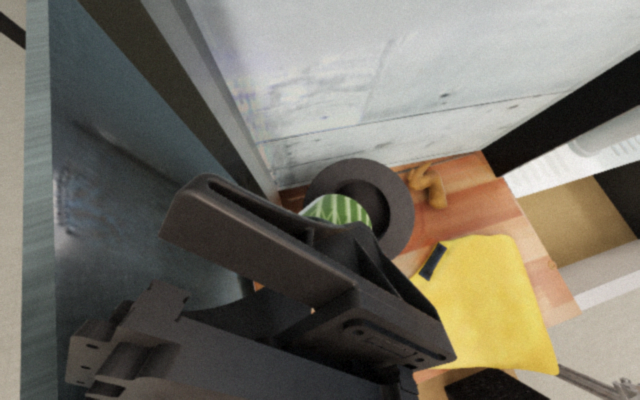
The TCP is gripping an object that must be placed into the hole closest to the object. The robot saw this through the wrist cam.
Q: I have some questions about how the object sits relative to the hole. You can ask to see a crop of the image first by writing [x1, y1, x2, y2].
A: [250, 140, 400, 290]
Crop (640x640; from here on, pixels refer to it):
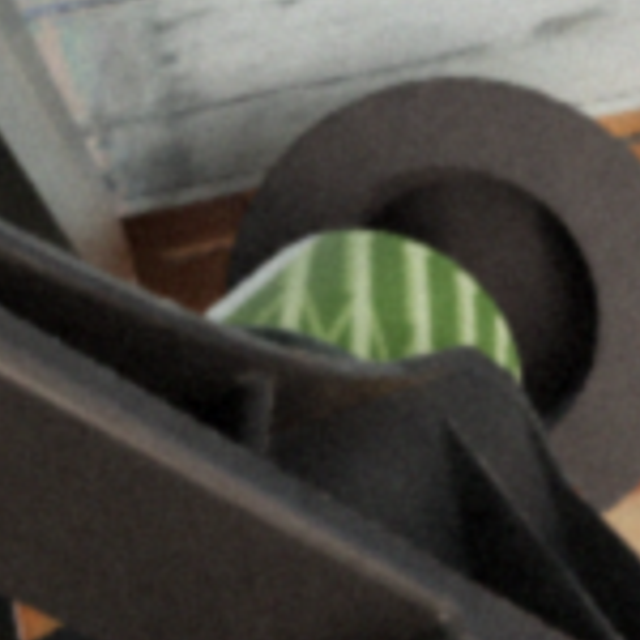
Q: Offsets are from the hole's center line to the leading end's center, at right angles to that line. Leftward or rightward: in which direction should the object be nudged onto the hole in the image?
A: Rightward
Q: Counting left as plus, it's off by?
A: 12.7 mm
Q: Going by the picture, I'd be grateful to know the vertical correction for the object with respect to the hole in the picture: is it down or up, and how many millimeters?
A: Up, 11.2 mm
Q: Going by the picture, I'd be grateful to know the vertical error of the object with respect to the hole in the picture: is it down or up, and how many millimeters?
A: Down, 11.2 mm
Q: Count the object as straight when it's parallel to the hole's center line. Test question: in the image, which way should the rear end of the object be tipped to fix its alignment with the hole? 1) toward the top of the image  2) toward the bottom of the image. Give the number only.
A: 1
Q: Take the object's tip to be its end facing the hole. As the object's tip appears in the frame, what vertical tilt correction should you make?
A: Tip tilted down
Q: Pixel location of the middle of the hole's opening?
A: (438, 317)
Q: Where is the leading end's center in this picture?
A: (369, 371)
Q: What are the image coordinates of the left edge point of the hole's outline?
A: (297, 312)
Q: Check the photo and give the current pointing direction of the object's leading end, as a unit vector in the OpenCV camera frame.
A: [0.35, -0.31, 0.88]
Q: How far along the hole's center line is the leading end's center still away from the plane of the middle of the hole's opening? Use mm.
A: Can't tell exactly when looking along the axis: roughly 10 to 31 mm. A look from the side would settle it.
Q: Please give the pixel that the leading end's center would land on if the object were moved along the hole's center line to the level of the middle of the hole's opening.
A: (385, 363)
